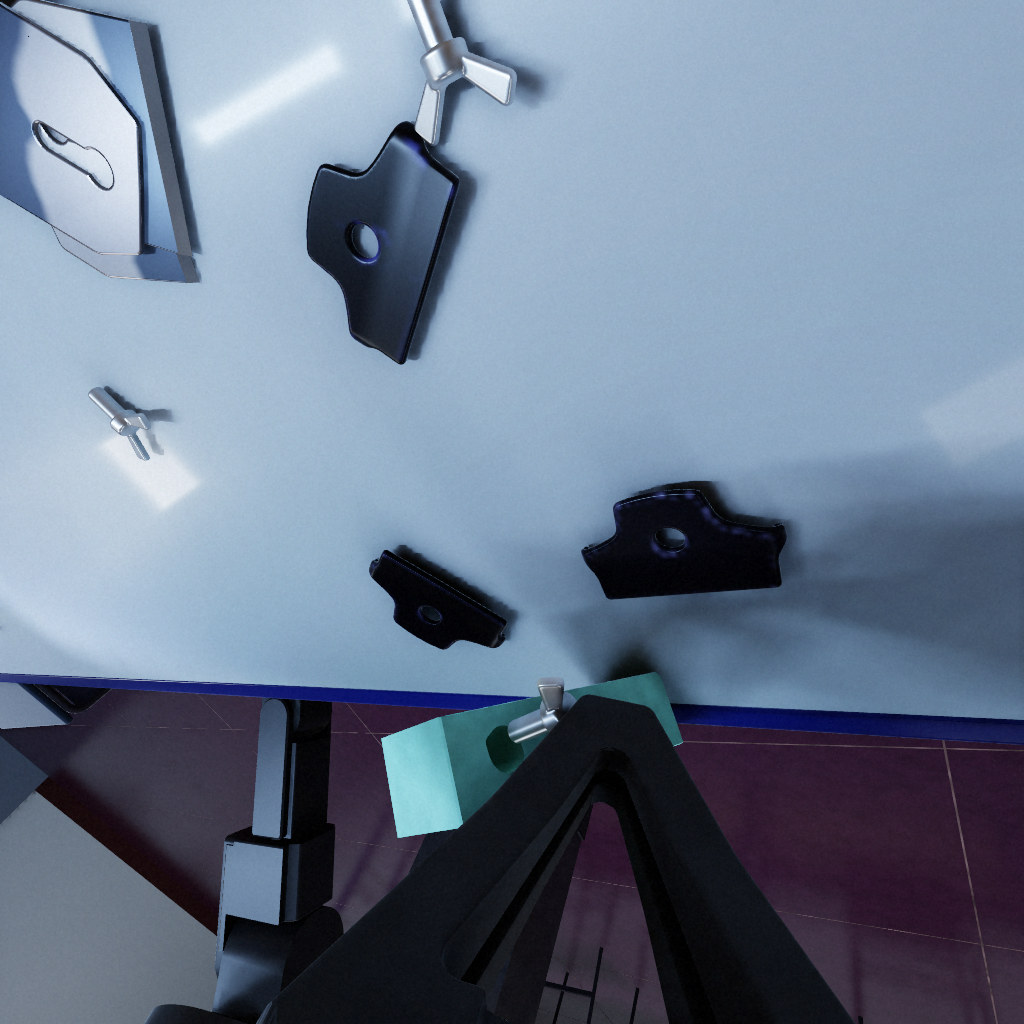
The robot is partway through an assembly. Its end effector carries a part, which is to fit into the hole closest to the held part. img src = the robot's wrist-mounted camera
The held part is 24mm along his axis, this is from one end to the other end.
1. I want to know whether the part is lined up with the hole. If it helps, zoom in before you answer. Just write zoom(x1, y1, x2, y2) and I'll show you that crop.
zoom(440, 660, 620, 840)
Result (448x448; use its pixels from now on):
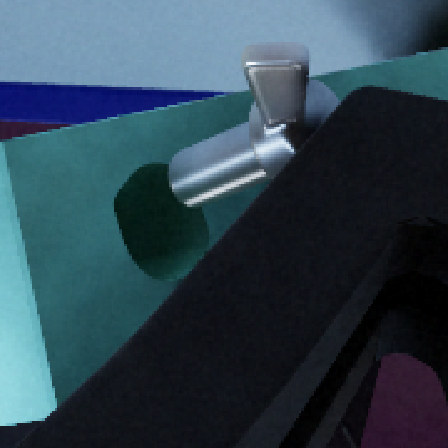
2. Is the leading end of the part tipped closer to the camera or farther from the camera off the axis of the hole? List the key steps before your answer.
If it were straight, the part would be seen about 42° from end-on
It's seen about 45° from end-on
Its rear end leans 45 - 42 = 3° farther from the camera, so its leading end points closer to the camera
So: Closer
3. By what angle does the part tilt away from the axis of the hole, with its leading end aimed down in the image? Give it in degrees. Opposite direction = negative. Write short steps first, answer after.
Leading end at (185, 180)
20 mm back along its center line: (352, 111)
If it were straight, that would be at (350, 130)
The difference has a component of 18.3 px up in the image
At about 13.45 px/mm, that's 18.3 / 13.45 = 1.4 mm
Its rear end leans asin(1.4 / 20) = 4° that way, so its leading end points down in the image
So: 4
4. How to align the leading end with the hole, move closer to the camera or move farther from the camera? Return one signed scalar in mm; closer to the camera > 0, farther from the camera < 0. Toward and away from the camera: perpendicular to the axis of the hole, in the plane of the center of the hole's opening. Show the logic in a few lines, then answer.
Leading end at (185, 180), hole at (162, 220)
Gap along the axis ≈ 4.7 mm
Pushed straight in, it lands at (151, 191)
Its miss has a component of 4.0 px closer to the camera
Scale that way ≈ 8.53 px/mm
Offset = 4.0 / 8.53 = 0.5 mm
So: -0.5
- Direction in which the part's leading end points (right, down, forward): [-0.66, 0.49, 0.57]
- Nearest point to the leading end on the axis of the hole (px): (197, 210)
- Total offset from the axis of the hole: 2.6 mm
